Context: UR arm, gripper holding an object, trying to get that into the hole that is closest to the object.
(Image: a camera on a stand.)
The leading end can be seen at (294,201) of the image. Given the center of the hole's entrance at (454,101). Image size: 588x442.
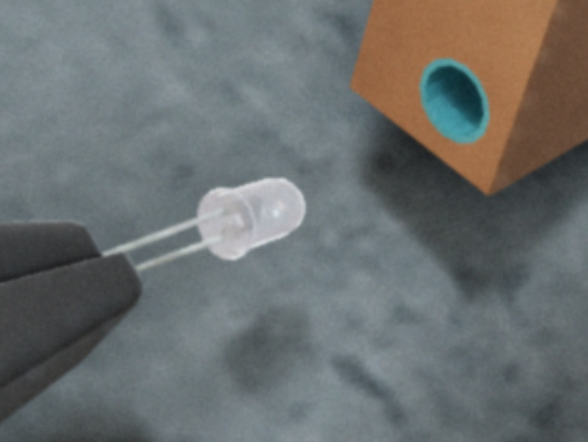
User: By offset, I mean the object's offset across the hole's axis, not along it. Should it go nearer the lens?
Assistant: Yes

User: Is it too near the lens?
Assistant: No

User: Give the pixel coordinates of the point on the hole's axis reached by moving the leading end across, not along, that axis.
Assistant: (353,152)

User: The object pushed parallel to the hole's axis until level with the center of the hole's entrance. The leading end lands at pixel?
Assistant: (393,149)

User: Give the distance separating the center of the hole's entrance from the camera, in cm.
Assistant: 14.7 cm

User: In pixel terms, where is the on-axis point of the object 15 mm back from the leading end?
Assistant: (163,244)

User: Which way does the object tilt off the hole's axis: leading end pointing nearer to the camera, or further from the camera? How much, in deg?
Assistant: further, 8 degrees

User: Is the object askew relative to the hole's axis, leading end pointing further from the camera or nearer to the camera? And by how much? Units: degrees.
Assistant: further, 8 degrees

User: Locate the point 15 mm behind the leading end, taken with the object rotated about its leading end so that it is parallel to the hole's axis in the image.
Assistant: (158,272)

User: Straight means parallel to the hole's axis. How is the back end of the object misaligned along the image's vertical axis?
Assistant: Tilted up

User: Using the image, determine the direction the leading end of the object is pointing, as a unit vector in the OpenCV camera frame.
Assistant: [0.63, -0.19, 0.76]
